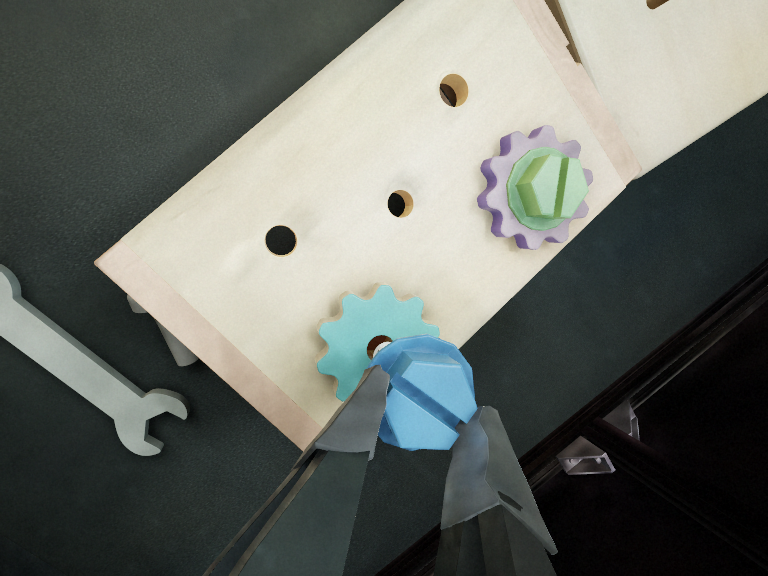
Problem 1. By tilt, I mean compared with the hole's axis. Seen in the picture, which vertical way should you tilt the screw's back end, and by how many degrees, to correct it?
Down, 4°
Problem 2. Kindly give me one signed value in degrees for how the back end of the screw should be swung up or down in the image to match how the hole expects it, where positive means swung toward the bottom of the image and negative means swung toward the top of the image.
+4°
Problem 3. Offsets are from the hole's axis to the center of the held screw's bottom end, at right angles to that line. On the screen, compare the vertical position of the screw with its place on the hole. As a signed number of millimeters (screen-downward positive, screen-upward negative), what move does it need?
-1 mm
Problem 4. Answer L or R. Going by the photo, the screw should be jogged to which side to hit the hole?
L
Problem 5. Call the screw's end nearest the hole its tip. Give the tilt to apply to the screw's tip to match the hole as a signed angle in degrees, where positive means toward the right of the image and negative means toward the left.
-3°
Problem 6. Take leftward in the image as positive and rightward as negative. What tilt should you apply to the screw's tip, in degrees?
3°
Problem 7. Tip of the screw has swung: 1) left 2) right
2
